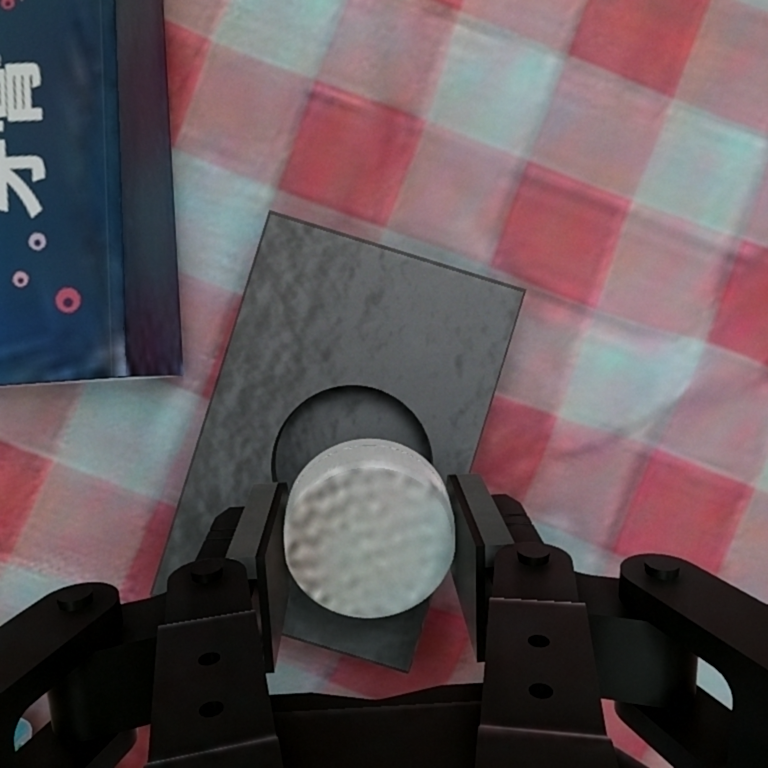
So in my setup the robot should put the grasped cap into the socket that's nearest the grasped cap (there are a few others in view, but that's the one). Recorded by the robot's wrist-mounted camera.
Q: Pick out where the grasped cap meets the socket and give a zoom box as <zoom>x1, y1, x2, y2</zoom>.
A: <zoom>190, 320, 570, 700</zoom>
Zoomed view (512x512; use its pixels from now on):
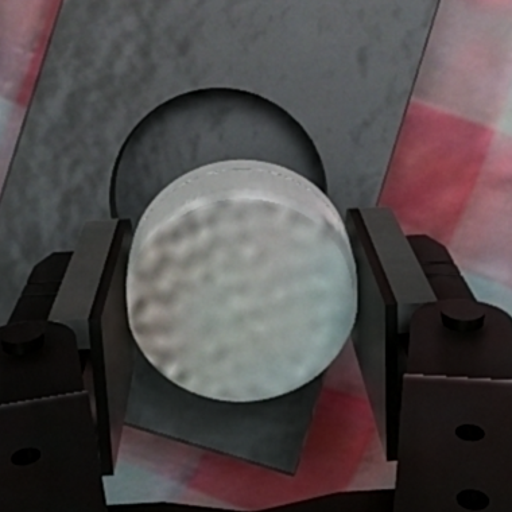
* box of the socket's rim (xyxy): [109, 87, 327, 306]
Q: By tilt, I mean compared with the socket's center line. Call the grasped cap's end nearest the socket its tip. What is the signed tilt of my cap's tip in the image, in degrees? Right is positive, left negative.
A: -1.6°
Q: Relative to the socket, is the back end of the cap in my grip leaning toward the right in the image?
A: Yes
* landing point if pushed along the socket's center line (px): (242, 244)
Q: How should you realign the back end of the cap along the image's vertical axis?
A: Tilt it up
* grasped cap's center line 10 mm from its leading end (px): (242, 291)
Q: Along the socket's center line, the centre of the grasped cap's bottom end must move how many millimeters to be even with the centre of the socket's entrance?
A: Can't tell exactly from nearly end-on: roughly 5 to 25 mm. A side view would settle it.
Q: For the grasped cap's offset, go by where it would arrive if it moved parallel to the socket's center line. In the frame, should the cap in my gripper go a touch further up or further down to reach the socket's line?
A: up
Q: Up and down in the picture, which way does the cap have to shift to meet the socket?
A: Up
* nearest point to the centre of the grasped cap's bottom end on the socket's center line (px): (214, 209)
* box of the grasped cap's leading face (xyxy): [131, 159, 350, 360]
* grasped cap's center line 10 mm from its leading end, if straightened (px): (240, 273)
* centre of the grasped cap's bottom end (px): (240, 262)
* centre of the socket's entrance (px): (218, 196)
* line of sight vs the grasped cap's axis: 25.6°
